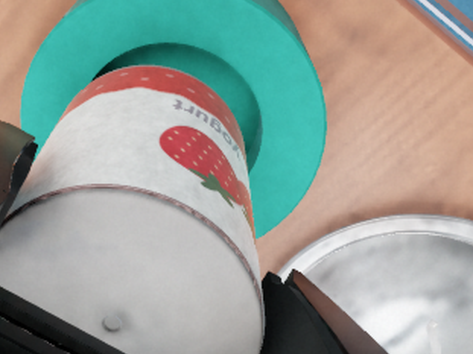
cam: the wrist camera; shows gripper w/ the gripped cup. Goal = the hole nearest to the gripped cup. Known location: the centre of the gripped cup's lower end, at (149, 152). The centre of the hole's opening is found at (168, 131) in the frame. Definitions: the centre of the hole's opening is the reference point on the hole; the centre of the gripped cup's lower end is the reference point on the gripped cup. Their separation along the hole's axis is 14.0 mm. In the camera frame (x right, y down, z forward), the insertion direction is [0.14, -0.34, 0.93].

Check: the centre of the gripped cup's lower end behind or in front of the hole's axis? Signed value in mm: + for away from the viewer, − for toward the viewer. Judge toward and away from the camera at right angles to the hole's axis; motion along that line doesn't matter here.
0
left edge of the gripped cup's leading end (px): (59, 135)
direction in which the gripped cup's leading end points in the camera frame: [0.14, -0.33, 0.93]
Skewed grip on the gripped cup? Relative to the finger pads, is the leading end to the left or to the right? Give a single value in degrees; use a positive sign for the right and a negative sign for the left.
0
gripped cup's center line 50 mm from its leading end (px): (121, 282)
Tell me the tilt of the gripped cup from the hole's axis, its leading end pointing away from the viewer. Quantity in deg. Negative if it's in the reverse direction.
1
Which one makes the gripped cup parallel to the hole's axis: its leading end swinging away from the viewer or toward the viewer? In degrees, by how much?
toward, 1°
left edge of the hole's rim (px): (78, 114)
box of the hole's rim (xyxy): [78, 43, 262, 211]
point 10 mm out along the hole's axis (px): (165, 148)
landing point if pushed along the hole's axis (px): (154, 128)
